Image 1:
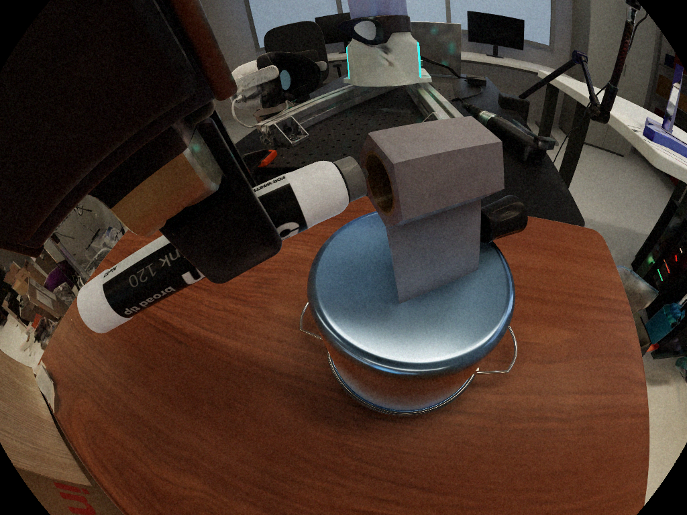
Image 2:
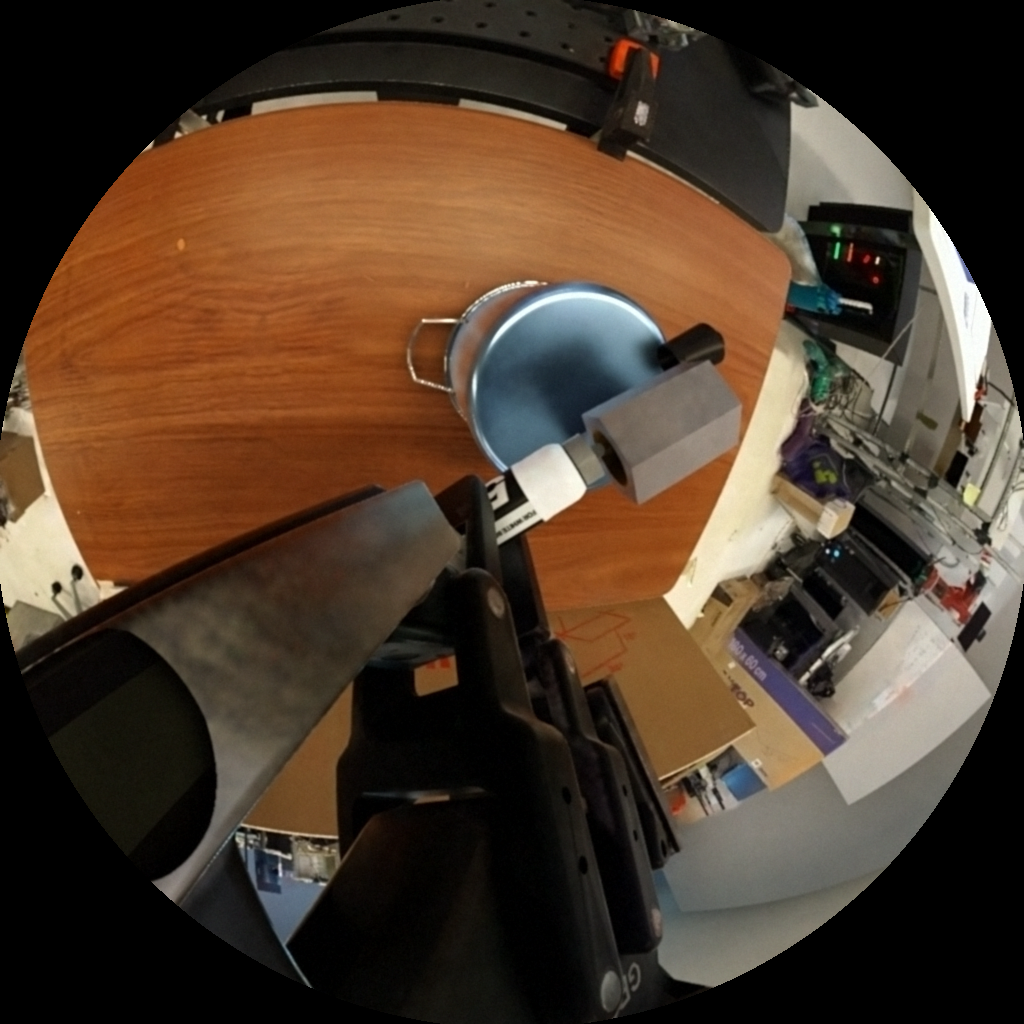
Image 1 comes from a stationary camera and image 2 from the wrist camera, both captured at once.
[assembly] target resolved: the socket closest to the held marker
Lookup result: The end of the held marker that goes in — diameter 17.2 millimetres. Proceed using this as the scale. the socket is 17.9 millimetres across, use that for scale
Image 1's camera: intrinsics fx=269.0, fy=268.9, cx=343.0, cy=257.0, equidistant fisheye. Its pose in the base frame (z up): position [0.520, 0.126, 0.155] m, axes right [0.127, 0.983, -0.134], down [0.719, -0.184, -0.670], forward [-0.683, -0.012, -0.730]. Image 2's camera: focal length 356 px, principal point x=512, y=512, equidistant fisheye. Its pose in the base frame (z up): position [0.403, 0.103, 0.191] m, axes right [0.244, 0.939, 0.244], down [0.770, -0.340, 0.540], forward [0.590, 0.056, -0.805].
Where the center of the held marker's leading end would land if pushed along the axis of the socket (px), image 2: x=606, y=444
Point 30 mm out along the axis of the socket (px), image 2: x=514, y=511

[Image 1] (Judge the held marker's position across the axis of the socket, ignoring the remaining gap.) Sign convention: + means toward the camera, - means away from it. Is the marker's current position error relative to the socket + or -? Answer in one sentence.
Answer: The error is -.

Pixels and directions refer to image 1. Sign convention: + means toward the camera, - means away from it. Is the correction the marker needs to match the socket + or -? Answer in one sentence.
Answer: The correction is +.
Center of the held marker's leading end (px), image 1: x=367, y=172
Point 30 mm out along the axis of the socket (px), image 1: x=278, y=215
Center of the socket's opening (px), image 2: x=609, y=458
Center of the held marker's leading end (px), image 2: x=603, y=446

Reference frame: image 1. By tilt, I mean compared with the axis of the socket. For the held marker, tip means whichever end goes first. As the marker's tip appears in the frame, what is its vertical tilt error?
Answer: Tip tilted up
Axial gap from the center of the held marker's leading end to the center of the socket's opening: 1.0 mm
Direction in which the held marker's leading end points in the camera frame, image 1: [0.89, -0.42, 0.15]
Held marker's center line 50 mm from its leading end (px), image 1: x=212, y=241
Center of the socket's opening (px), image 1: x=378, y=183
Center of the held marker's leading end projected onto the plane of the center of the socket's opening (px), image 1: x=370, y=171

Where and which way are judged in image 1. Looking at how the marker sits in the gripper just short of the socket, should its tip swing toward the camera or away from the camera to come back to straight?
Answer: Its tip should swing 3° toward the camera.

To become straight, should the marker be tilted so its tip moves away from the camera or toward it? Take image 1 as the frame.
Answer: It should be tilted so its tip moves toward the camera.

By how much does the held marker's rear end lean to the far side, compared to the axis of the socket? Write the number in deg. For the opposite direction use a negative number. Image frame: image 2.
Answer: 6
